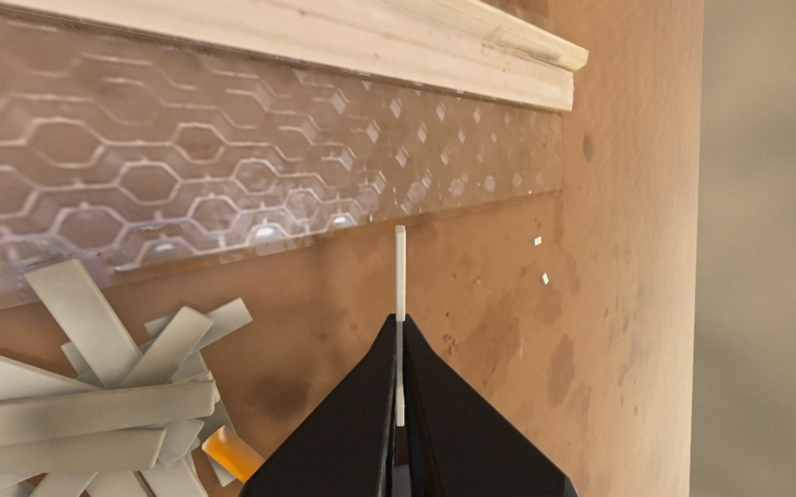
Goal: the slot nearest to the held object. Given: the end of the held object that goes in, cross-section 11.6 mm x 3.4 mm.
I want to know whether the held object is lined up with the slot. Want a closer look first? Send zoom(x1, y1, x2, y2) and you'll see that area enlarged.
zoom(330, 347, 480, 497)
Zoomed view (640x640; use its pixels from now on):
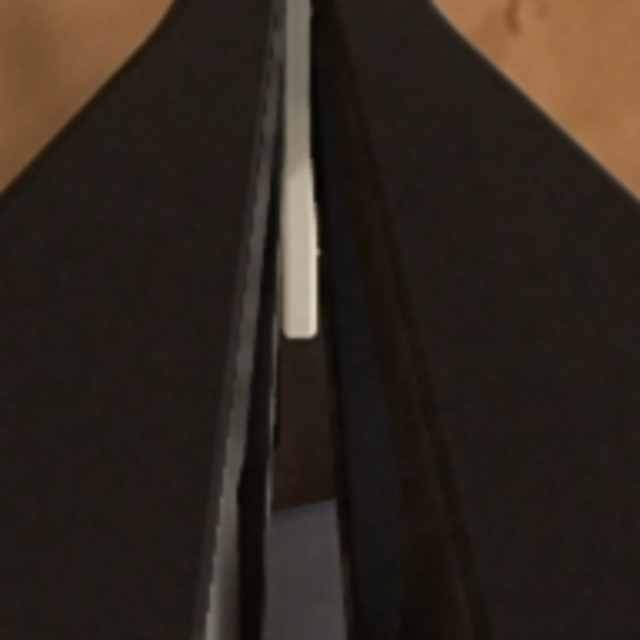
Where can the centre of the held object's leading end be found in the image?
(298,289)
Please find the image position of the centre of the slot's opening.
(249,389)
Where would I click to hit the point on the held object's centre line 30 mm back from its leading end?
(299,55)
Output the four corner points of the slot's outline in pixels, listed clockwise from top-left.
(223,333), (279,321), (279,452), (217,466)
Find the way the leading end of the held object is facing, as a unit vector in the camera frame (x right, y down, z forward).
[0.00, 0.95, 0.31]
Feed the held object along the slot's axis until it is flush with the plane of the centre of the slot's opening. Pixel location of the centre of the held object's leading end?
(302,301)
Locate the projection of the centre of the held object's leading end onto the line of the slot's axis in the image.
(246,377)
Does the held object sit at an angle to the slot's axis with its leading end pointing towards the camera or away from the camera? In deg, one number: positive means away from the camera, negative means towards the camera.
9
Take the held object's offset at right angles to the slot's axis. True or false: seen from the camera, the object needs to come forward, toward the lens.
True
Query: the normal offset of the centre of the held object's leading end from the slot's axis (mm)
10 mm
